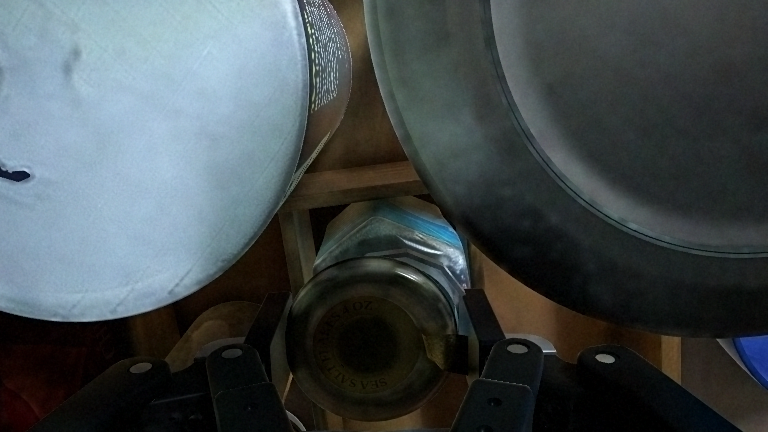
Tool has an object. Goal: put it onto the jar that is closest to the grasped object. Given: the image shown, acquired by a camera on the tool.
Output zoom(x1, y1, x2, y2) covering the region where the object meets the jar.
zoom(190, 92, 530, 432)
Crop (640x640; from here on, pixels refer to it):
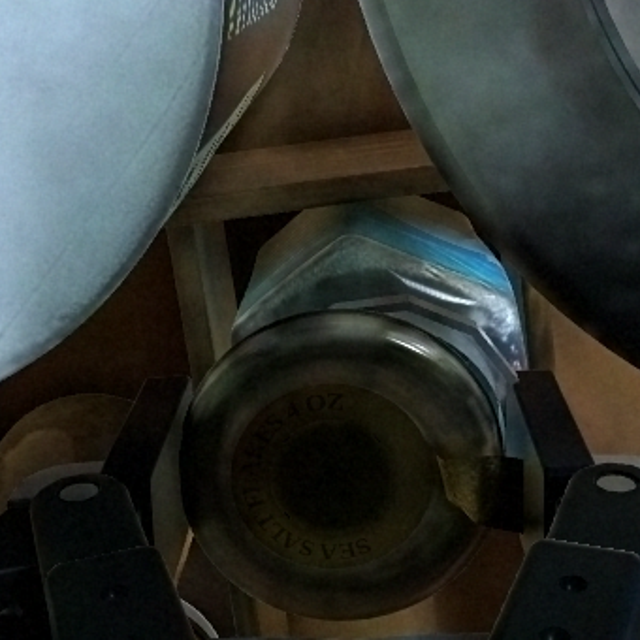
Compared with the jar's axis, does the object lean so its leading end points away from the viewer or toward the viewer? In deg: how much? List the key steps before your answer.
Leading end at [341, 460]
10 mm back along its center line: [340, 491]
If it were straight, that would be at [340, 491]
The difference has a component of 0.5 px away from the viewer
At about 6.24 px/mm, that's 0.5 / 6.24 = 0.1 mm
Its back end leans asin(0.1 / 10) = 1° that way, so its leading end points toward the viewer
Final answer: toward, 1 degree
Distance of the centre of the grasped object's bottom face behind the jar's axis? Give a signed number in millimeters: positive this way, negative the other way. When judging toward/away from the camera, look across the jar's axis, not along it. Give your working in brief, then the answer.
Leading end at [341, 460], jar at [389, 435]
Gap along the axis ≈ 3.0 mm
Pushed straight on, it lands at [341, 452]
Its miss has a component of 16.6 px away from the viewer
Scale that way ≈ 5.88 px/mm
Offset = 16.6 / 5.88 = 2.8 mm
Final answer: 2.8
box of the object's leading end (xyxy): [180, 307, 502, 602]
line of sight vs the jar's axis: 24 degrees
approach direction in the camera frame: [0.00, -0.25, 0.97]
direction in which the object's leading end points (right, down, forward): [-0.01, -0.25, 0.97]
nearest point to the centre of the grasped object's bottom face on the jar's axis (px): [389, 443]
